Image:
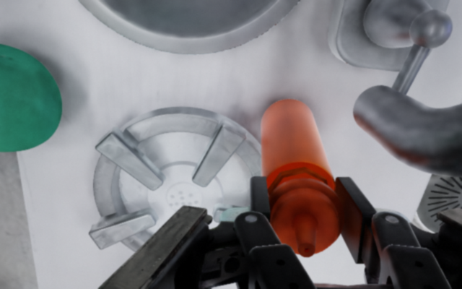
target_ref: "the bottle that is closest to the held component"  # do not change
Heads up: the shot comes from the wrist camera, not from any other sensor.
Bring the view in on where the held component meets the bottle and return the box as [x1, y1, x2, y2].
[160, 99, 350, 289]
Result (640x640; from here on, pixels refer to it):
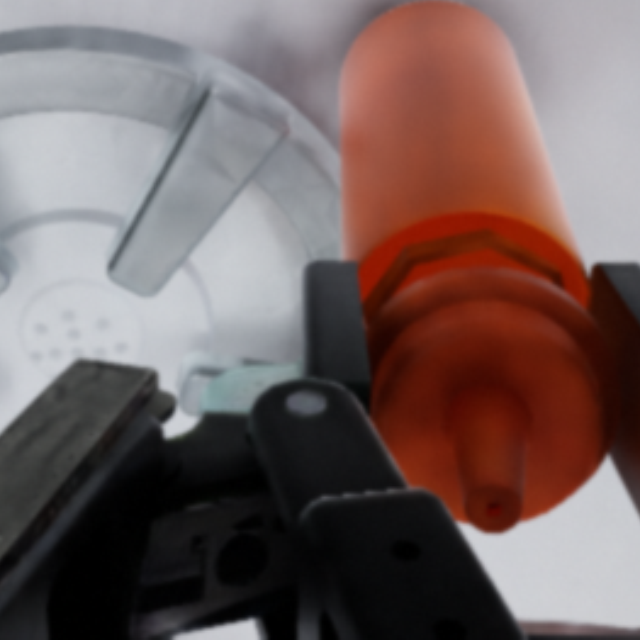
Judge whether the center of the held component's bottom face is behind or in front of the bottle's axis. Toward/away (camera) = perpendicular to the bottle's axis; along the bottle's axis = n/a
Behind
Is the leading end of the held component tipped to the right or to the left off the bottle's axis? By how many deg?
1.0 degrees right
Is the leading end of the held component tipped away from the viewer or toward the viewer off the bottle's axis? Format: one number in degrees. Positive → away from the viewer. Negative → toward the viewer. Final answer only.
12.8
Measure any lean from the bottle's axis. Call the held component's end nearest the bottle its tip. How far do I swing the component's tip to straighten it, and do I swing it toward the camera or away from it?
12.8°, toward the camera
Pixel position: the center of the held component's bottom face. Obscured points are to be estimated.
(480, 387)
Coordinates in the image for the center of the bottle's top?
(468, 331)
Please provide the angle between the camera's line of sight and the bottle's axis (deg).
35.1
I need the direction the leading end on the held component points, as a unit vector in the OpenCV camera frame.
[0.10, -0.23, 0.97]
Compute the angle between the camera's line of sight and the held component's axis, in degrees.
24.8
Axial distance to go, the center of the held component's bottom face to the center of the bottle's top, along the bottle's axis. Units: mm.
8 mm
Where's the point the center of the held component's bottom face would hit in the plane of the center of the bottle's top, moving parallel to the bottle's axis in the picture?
(471, 353)
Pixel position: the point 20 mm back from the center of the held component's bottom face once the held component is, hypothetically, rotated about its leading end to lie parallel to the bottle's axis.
(510, 489)
